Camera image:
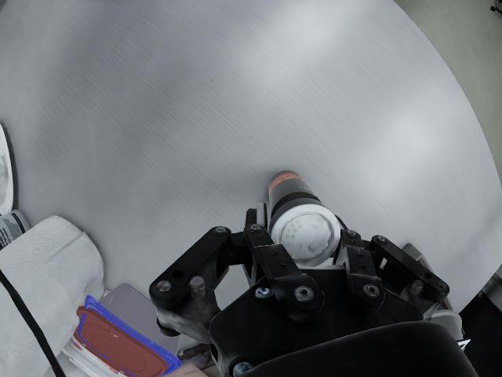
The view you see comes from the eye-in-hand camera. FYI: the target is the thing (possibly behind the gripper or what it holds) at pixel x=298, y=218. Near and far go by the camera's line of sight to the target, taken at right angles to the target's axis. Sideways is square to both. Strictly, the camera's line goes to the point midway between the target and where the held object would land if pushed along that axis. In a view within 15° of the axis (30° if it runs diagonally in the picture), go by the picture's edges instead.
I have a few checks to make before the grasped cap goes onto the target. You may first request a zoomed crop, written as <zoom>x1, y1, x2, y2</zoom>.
<zoom>240, 150, 370, 280</zoom>
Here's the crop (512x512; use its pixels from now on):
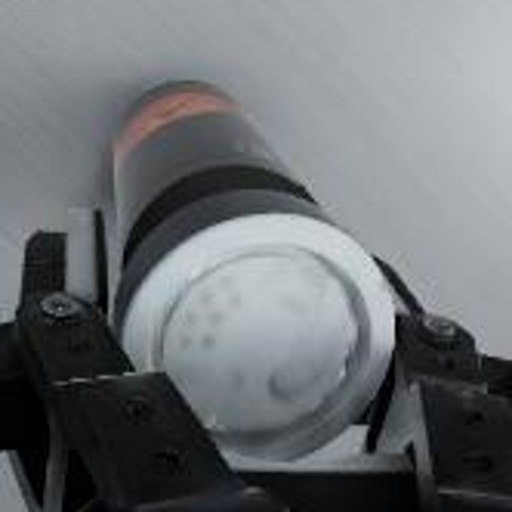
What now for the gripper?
Tilt the grasped cap's rear end 3 deg to the left, pivoting on its leading end. Shift the grasped cap 0.005 m further from the camera. Then push it straight on.
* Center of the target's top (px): (230, 271)
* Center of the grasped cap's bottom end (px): (243, 316)
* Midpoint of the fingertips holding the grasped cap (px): (200, 259)
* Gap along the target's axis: 0.027 m
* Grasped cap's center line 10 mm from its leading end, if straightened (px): (253, 346)
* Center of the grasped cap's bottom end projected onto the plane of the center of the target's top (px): (221, 250)
